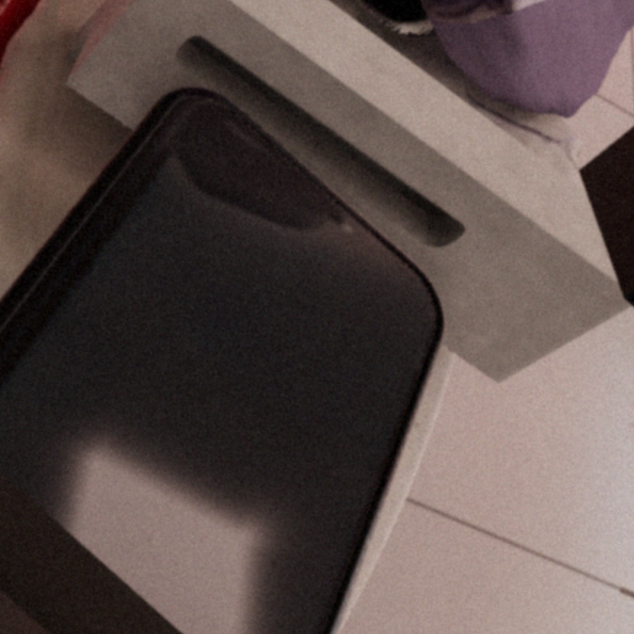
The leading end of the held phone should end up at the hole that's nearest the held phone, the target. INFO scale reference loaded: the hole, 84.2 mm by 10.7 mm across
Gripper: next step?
Swing the held phone's rear end 13.1 degrees to the right, pivoting on its leading end. Move the held phone 1.5 mm nearer to the camera. Then guide it straight in.
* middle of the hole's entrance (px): [320, 146]
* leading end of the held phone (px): [316, 188]
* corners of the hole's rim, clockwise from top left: [194, 31], [470, 229], [437, 253], [167, 60]
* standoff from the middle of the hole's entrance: 14.6 mm
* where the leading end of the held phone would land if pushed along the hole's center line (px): [321, 151]
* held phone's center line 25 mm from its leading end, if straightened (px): [306, 260]
